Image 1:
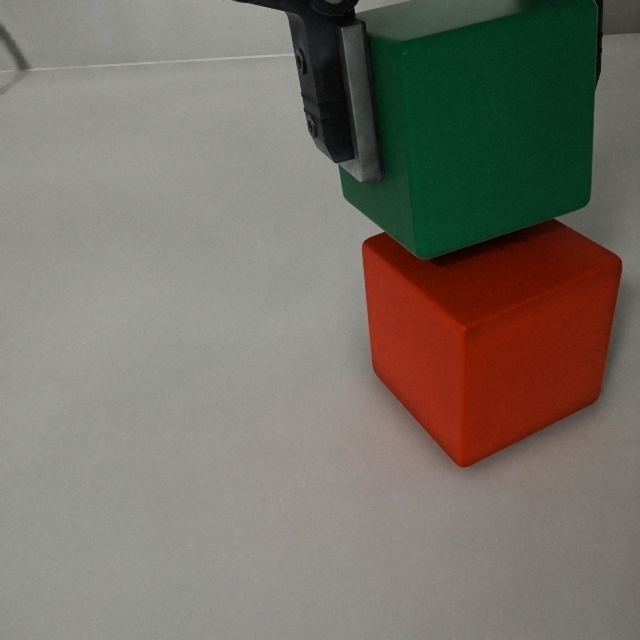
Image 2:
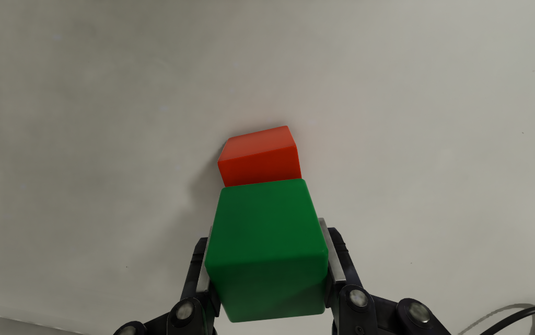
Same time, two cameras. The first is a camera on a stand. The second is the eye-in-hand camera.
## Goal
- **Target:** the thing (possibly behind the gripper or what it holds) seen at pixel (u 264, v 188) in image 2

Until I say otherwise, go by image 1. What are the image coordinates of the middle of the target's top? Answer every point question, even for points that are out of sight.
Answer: [485, 248]
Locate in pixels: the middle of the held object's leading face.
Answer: [458, 204]
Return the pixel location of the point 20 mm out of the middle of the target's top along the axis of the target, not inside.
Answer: [487, 179]
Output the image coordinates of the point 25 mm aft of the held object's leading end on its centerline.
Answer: [452, 113]
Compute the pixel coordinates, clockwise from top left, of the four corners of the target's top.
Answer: [359, 239], [502, 186], [626, 258], [462, 329]
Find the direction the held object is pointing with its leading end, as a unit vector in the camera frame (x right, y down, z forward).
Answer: [0.16, 0.84, 0.52]
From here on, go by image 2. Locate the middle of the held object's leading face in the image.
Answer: [267, 213]
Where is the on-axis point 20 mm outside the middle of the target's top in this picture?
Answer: [265, 207]
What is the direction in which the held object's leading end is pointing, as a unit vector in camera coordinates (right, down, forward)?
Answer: [-0.04, -0.53, 0.85]
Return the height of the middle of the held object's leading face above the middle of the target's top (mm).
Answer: 6.4
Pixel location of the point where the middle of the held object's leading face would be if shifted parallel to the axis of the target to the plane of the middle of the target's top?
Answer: [267, 207]
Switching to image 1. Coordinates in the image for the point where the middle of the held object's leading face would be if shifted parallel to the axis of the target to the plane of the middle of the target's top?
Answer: [458, 224]
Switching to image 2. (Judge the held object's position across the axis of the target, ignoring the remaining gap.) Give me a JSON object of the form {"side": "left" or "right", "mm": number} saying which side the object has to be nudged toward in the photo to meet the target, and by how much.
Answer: {"side": "left", "mm": 1.1}
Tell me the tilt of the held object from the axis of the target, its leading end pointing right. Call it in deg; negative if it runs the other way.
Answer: -0.7
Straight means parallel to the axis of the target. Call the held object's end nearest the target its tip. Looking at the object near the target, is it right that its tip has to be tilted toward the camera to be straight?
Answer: No
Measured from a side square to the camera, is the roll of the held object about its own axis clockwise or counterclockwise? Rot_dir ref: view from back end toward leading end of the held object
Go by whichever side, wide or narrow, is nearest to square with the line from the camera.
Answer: Counterclockwise
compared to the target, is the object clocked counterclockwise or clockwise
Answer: clockwise
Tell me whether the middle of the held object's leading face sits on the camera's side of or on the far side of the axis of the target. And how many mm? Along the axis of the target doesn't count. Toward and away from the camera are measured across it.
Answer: 14.4 mm to the far side
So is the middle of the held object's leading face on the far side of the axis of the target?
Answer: Yes
